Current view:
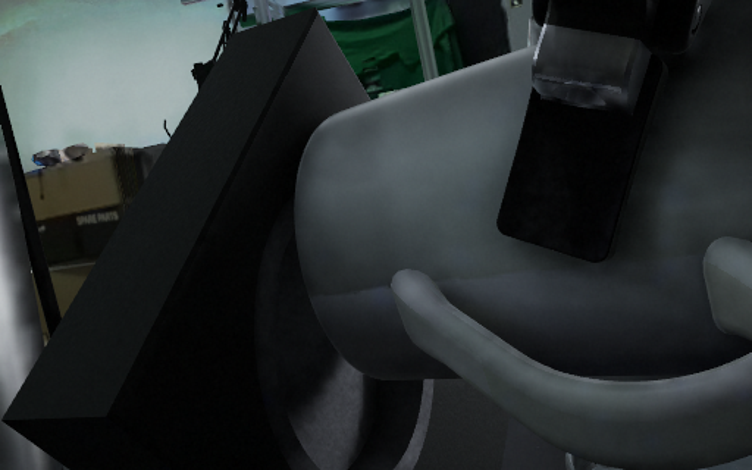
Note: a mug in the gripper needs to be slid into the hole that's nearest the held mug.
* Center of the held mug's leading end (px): x=367, y=245
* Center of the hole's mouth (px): x=359, y=340
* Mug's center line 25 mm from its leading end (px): x=453, y=231
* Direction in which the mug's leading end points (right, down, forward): [-0.87, 0.15, 0.47]
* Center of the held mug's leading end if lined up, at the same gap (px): x=370, y=339
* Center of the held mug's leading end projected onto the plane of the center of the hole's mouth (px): x=356, y=247
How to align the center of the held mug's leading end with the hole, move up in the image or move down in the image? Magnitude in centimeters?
Down, 2.47 cm
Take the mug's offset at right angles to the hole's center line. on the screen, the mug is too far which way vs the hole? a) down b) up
b
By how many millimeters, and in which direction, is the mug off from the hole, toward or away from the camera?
4.3 mm away from the camera
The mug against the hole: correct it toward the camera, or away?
toward the camera
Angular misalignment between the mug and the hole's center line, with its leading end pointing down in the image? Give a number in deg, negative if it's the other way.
1
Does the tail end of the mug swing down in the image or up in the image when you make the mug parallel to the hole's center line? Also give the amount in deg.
Down, 1 deg
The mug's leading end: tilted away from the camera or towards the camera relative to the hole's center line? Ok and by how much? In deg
Towards, 1 deg
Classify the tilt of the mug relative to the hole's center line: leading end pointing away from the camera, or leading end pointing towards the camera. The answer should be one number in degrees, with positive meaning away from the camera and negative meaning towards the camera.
-1
